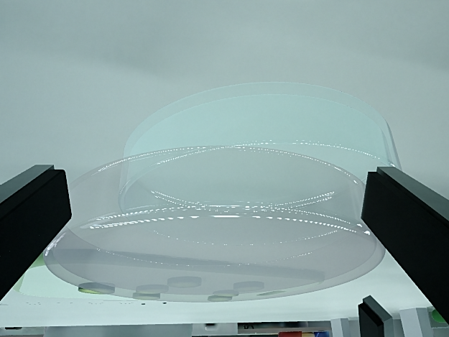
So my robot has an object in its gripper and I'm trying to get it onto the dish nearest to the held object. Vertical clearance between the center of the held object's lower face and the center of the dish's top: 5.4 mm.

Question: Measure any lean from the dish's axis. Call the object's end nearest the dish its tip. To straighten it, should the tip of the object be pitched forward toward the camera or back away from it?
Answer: The tip should be pitched forward toward the camera.
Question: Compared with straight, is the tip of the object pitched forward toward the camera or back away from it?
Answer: The tip is pitched back away from the camera.
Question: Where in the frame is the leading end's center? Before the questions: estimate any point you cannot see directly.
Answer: (217, 227)
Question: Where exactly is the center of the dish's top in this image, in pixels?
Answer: (258, 211)
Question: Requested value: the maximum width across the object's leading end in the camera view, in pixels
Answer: 317
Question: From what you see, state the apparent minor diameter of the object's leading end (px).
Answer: 122
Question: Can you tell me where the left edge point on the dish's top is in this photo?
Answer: (123, 217)
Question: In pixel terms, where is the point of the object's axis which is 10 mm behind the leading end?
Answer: (217, 255)
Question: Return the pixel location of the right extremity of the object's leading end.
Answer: (366, 221)
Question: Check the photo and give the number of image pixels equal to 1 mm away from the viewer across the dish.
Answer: 0.9
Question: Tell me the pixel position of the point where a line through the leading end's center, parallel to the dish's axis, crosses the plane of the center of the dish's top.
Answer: (217, 213)
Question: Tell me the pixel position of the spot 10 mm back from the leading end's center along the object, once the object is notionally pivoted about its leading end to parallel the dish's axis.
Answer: (217, 255)
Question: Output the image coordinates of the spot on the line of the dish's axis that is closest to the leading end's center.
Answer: (259, 225)
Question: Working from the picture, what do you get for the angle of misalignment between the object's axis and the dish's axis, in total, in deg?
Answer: 3
